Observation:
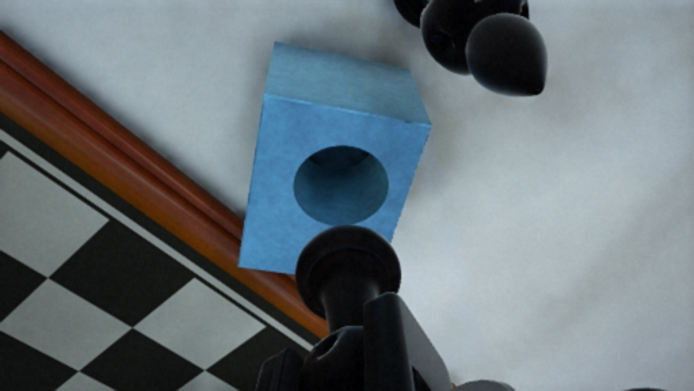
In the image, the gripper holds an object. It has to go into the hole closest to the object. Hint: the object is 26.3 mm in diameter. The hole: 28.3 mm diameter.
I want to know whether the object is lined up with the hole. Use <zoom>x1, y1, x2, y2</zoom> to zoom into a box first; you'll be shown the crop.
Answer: <zoom>170, 51, 510, 391</zoom>
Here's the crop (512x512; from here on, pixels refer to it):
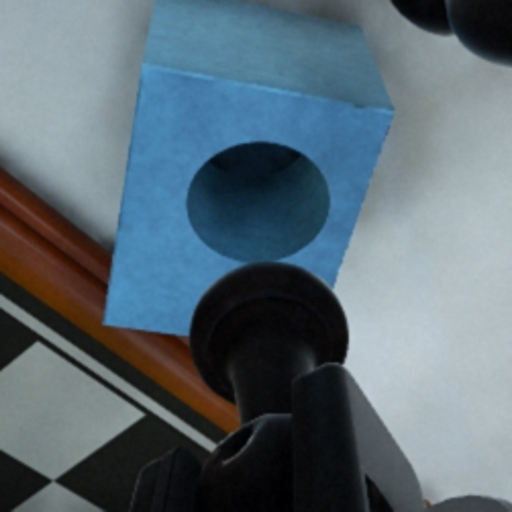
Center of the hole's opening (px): [258, 205]
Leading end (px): [268, 328]
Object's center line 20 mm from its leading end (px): [273, 399]
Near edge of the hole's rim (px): [253, 141]
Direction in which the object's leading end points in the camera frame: [-0.04, -0.38, 0.92]
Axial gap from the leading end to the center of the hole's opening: 31.0 mm
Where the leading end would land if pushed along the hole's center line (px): [260, 223]
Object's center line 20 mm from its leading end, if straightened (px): [274, 420]
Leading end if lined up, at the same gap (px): [265, 308]
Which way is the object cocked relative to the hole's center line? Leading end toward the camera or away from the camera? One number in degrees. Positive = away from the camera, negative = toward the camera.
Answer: 11
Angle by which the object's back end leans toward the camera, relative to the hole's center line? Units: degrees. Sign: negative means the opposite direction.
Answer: 11
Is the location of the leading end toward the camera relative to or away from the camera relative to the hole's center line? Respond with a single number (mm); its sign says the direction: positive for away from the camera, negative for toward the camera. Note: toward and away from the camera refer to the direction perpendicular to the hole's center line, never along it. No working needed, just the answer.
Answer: 4.4
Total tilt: 11°
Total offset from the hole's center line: 4.4 mm
